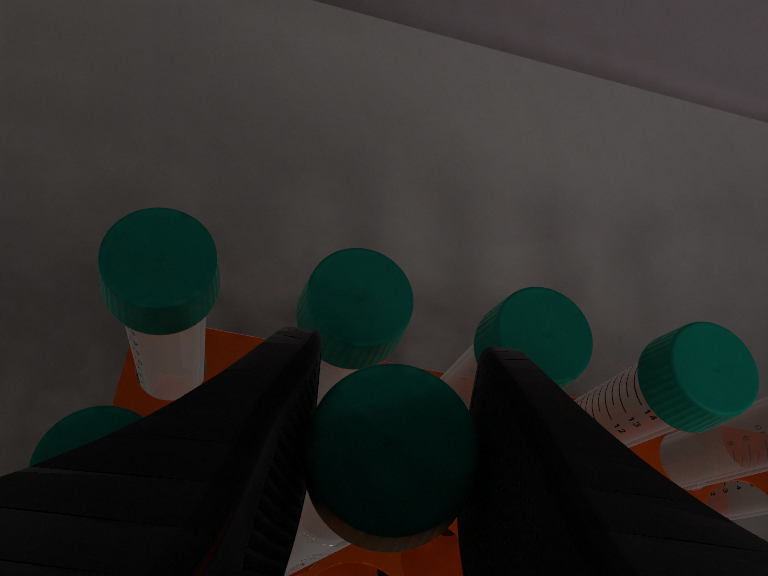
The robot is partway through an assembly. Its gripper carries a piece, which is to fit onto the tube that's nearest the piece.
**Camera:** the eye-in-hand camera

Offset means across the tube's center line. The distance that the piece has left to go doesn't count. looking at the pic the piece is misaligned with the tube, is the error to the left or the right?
to the right
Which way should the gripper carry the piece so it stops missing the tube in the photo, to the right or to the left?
It should carry it to the left.
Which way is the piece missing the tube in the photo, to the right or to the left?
It's missing it to the right.
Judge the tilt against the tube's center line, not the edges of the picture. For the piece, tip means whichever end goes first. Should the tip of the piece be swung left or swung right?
It should be swung left.
